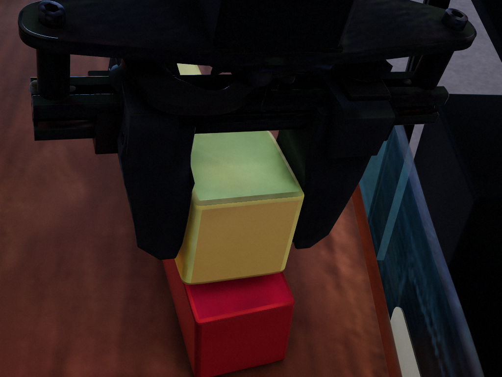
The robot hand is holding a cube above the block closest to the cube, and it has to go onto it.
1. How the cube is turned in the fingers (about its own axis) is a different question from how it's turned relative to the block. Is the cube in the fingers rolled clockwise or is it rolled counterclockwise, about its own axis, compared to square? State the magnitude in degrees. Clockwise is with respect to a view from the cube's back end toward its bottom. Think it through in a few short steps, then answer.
Across its bottom, its midline runs from (169, 249) to (269, 238)
Square in the fingers, that would run from (169, 248) to (269, 238)
So it's rolled about 1° counterclockwise
So: Counterclockwise, 1 degree

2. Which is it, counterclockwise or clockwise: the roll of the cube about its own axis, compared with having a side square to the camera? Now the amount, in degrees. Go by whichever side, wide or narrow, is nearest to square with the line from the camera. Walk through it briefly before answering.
Across its bottom, its midline runs from (169, 249) to (269, 238)
Square to the camera, that would run from (169, 234) to (272, 252)
So it's rolled about 23° counterclockwise
So: Counterclockwise, 23 degrees

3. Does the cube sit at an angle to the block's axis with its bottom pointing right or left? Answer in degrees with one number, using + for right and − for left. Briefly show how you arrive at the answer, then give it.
Bottom at (220, 243)
20 mm back along its center line: (230, 190)
If it were straight, that would be at (223, 193)
The difference has a component of 7.0 px right
At about 3.76 px/mm, that's 7.0 / 3.76 = 1.9 mm
Its back end leans asin(1.9 / 20) = 5° that way, so its bottom points left
So: -5

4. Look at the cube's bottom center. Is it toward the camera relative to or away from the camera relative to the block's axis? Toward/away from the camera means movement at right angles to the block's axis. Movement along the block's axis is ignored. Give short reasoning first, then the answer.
Bottom at (220, 243), block at (218, 232)
Gap along the axis ≈ 6.9 mm
Pushed straight on, it lands at (220, 259)
Its miss has a component of 26.9 px toward the camera
Scale that way ≈ 2.52 px/mm
Offset = 26.9 / 2.52 = 10.7 mm
So: Toward

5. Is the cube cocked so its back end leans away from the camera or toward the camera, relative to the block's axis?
Away

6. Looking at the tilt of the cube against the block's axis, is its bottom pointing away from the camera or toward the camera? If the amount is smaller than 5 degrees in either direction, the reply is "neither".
neither
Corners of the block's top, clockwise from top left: (151, 172), (237, 159), (298, 303), (195, 324)
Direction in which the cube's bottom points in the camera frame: [-0.16, 0.76, 0.63]
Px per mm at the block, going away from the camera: 2.4
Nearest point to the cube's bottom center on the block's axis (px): (219, 216)
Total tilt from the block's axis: 7 degrees
